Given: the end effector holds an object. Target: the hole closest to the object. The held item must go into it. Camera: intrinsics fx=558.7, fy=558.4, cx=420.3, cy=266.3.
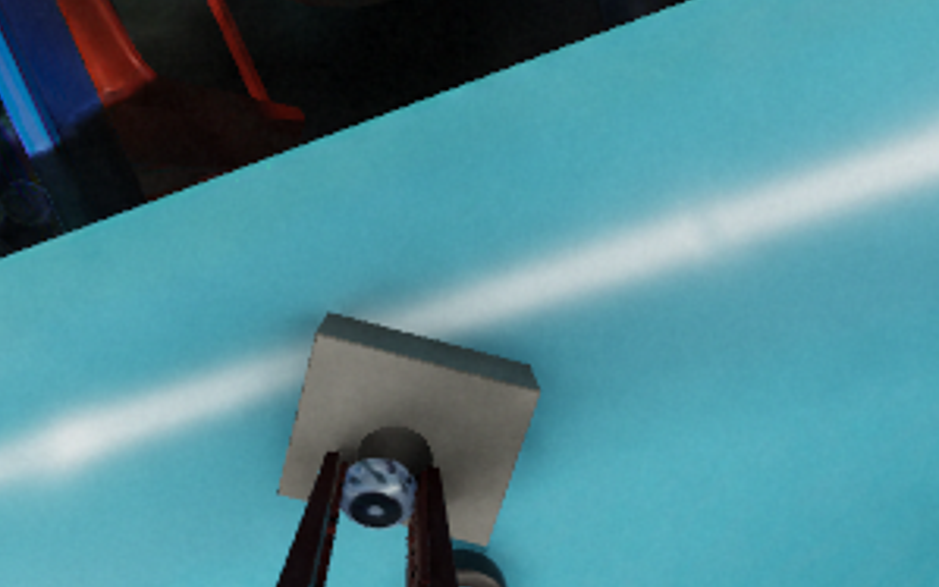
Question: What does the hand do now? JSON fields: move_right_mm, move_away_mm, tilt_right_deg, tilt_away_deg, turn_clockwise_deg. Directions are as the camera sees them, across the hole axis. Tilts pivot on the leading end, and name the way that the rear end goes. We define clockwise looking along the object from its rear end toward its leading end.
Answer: {"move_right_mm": 3.8, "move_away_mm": -3.8, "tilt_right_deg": -1, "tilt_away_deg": -16, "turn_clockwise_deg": 0}
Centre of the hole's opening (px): x=394, y=460
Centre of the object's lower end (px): x=380, y=477
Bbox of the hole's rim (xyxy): [357, 425, 432, 493]
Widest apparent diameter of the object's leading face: 65 px
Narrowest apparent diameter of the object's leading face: 44 px
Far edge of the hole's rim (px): x=390, y=493
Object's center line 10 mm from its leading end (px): x=376, y=505
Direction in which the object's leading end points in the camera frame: [0.04, -0.48, 0.87]
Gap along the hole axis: 4.3 mm
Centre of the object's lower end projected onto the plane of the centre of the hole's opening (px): x=381, y=469
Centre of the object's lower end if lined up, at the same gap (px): x=394, y=468
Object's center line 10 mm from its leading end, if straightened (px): x=376, y=497
